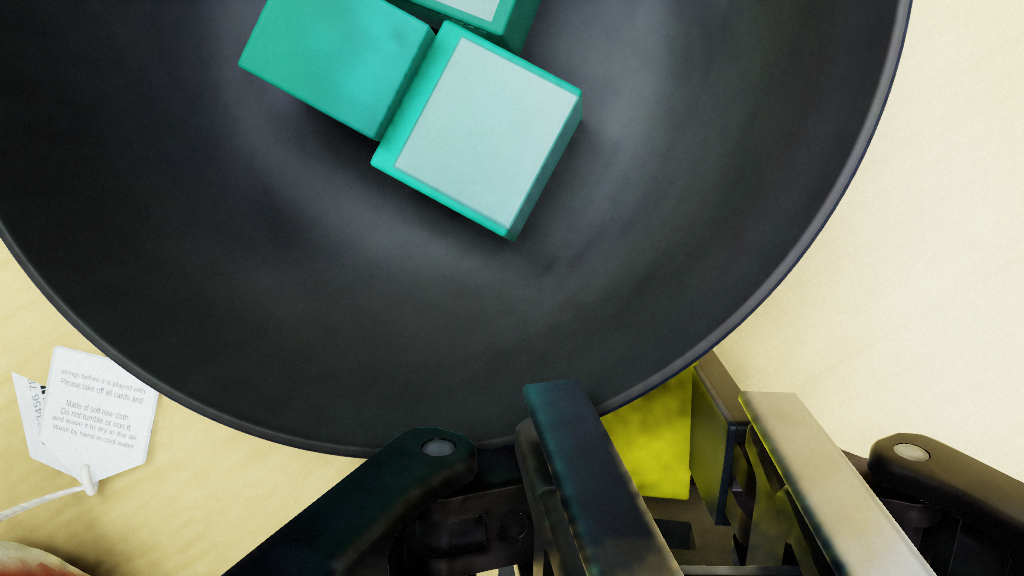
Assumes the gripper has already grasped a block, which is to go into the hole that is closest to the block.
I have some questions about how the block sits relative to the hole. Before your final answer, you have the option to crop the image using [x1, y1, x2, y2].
[540, 296, 820, 576]
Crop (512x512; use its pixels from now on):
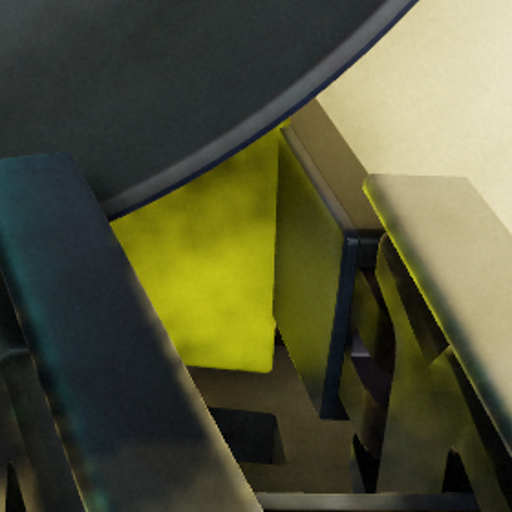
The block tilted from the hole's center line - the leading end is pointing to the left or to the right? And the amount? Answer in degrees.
0°
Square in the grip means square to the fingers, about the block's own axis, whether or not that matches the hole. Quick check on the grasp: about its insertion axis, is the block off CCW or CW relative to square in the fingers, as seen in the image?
CW
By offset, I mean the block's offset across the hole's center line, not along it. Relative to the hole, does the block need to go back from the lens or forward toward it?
Forward toward the lens, 6.0 mm.
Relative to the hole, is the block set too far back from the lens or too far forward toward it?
Too far back from the lens, 6.0 mm.
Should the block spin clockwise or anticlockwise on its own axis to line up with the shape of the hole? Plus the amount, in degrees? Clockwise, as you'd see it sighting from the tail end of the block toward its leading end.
0°
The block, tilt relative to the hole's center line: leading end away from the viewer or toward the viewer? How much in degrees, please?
1° away
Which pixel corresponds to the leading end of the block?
[153, 345]
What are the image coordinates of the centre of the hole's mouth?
[150, 424]
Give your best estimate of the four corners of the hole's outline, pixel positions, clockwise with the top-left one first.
[28, 387], [275, 413], [287, 466], [16, 436]
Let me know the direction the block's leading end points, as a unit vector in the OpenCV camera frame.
[-0.05, 0.99, 0.10]
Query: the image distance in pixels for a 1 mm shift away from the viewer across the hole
3.3
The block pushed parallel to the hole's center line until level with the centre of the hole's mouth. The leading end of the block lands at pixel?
[149, 405]
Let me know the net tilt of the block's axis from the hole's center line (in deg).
1
